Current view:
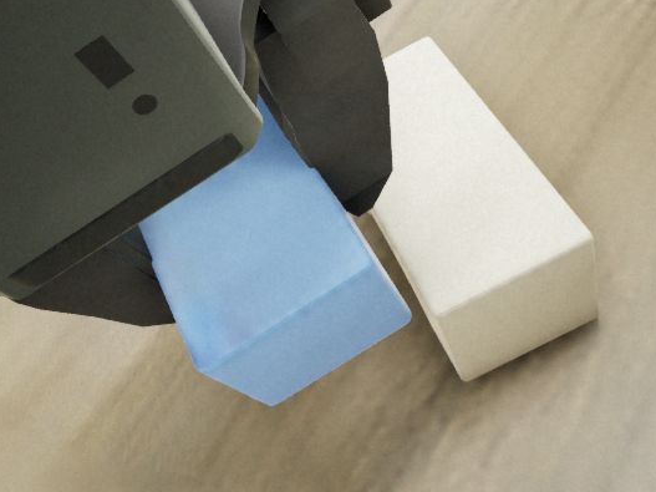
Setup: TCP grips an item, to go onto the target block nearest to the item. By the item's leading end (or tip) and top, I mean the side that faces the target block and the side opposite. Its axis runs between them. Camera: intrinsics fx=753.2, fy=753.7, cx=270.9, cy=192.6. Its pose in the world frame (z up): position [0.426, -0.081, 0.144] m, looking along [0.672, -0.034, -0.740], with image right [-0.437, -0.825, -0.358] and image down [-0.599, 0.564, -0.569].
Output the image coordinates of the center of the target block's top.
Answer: (430, 155)
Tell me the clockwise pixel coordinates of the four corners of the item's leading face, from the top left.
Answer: (149, 154), (263, 78), (417, 320), (270, 411)
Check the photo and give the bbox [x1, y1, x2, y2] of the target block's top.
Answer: [308, 32, 596, 318]
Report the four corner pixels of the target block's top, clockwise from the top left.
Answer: (308, 96), (429, 32), (596, 236), (432, 318)
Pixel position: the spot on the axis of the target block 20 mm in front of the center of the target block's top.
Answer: (407, 85)
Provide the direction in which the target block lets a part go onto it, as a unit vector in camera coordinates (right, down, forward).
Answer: [0.36, 0.57, 0.74]
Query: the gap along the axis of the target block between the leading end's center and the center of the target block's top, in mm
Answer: 6.6
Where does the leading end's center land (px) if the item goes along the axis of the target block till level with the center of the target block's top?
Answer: (279, 245)
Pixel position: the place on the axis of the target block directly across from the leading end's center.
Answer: (423, 134)
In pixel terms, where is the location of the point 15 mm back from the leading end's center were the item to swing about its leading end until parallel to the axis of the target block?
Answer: (234, 180)
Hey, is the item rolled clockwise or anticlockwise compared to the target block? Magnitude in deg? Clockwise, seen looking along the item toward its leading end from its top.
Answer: 4° anticlockwise
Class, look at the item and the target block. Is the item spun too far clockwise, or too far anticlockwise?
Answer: anticlockwise
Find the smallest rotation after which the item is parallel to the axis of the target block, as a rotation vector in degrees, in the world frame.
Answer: [5, 9, 0]
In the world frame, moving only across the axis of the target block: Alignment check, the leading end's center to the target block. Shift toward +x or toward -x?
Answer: -x
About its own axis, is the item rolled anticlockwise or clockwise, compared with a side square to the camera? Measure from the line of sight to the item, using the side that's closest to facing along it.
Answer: Clockwise
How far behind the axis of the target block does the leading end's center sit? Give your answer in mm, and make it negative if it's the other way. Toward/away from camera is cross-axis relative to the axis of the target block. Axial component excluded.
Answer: -3.6
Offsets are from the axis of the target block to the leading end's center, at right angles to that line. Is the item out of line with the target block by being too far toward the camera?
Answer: Yes
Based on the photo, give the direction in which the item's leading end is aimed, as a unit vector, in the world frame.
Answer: [0.16, -0.09, -0.98]
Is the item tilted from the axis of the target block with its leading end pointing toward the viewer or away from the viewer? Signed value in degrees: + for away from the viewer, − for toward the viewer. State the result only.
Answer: 10
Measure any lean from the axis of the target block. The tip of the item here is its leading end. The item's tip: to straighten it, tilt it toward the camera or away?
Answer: Toward, by 10°.
